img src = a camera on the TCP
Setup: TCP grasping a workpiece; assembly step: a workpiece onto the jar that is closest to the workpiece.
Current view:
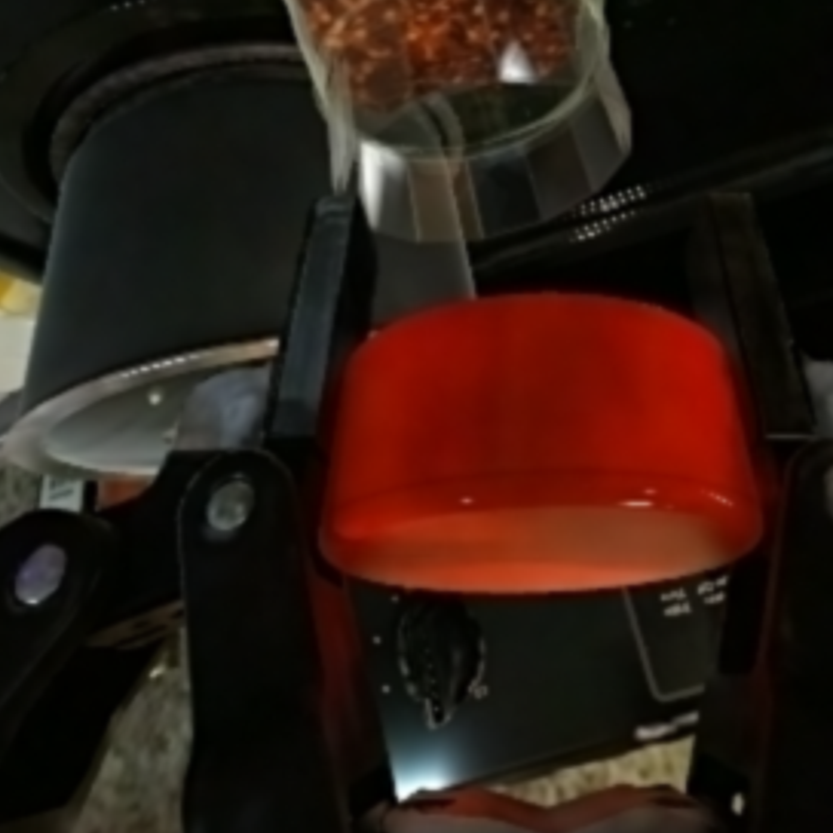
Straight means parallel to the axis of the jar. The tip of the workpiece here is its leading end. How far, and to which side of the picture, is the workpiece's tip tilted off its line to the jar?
11° to the right
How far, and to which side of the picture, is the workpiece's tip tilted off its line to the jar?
11° to the right
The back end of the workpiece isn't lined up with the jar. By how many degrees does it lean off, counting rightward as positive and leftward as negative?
-11°
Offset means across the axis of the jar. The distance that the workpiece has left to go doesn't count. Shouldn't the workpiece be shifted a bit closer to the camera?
Yes
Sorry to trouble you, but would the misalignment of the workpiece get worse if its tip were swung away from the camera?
Yes
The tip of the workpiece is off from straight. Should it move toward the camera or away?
toward
